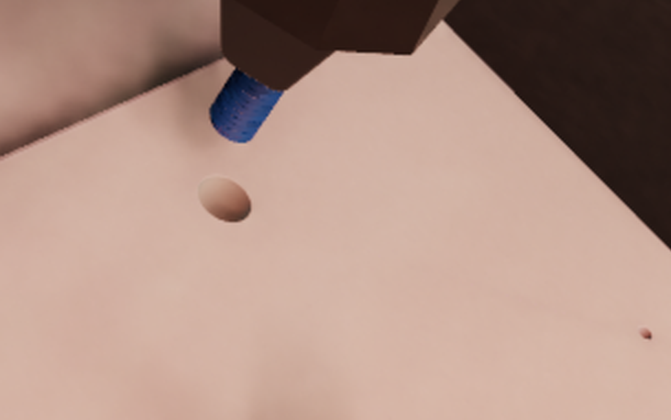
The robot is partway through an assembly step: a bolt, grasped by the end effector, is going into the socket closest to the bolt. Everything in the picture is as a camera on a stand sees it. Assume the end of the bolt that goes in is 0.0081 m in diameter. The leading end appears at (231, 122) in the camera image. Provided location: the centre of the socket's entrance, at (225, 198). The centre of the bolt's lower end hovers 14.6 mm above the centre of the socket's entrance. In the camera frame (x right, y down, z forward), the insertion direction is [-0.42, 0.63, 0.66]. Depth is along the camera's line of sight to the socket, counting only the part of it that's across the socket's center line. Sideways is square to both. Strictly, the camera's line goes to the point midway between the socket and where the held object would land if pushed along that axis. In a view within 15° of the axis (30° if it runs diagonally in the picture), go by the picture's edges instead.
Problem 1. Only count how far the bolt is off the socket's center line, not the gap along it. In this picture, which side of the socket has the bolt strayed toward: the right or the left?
It has strayed toward the left.
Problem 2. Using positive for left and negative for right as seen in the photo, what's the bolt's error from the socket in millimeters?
+5.4 mm
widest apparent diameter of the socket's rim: 57 px
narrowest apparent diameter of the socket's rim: 39 px
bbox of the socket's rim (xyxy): [198, 176, 250, 221]
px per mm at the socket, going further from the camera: 4.4
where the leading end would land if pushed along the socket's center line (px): (195, 180)
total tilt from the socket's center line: 1.4°
